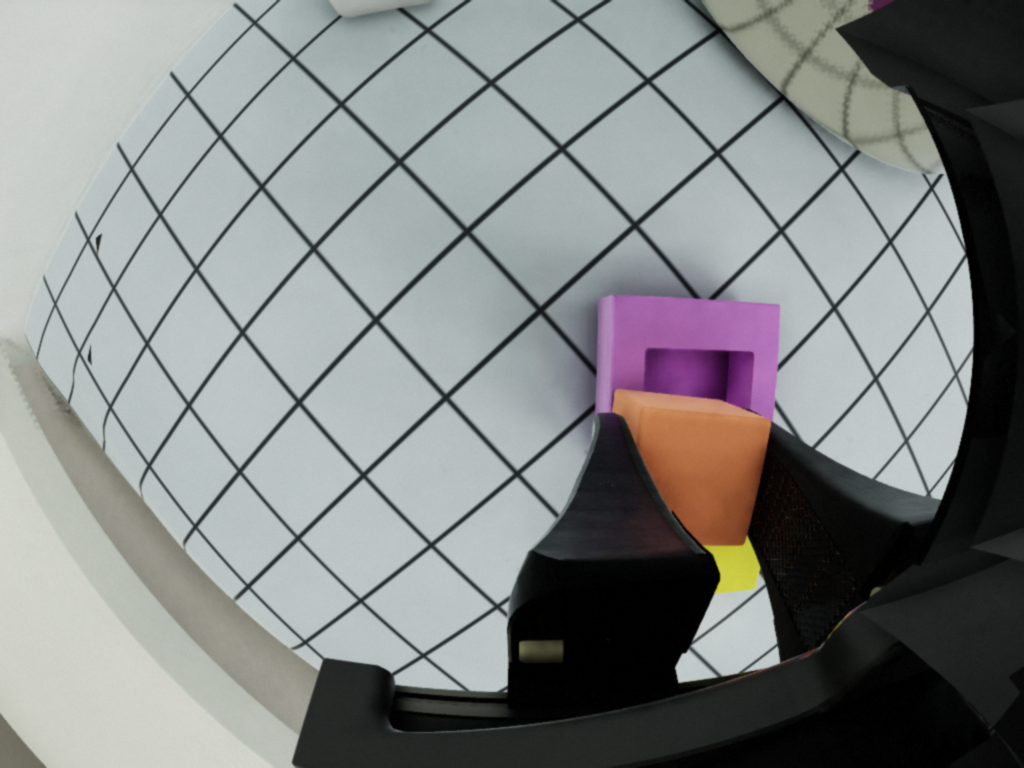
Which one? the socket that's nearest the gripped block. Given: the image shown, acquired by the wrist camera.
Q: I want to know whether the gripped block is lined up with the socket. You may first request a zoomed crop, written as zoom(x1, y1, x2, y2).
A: zoom(470, 310, 770, 610)
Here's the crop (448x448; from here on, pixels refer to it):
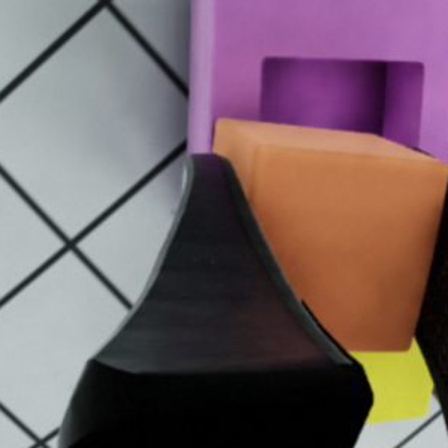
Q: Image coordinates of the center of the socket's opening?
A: [341, 145]
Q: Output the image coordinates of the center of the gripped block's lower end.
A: [286, 207]
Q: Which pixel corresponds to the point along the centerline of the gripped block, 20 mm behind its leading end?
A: [316, 234]
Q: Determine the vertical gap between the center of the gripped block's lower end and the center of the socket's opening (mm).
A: 1.0
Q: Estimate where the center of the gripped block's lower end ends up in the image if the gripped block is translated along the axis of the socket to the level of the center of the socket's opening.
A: [285, 205]
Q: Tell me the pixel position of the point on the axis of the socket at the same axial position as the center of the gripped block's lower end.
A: [343, 146]
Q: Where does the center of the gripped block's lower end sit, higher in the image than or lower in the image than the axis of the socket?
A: lower
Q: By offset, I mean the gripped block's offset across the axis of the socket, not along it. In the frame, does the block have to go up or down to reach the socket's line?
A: It has to go up in the frame.
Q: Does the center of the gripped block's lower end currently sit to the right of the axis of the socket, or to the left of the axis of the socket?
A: left
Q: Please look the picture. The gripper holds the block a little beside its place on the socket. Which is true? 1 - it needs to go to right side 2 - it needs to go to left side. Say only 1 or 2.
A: 1
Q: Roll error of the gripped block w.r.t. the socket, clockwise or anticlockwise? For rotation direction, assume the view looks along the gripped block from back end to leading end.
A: clockwise
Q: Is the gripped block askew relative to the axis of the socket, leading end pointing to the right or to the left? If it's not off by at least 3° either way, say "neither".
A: neither
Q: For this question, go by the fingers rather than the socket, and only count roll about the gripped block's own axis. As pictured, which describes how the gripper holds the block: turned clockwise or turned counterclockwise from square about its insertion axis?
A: It's held turned clockwise from square.
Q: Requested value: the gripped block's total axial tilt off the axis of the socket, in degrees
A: 2
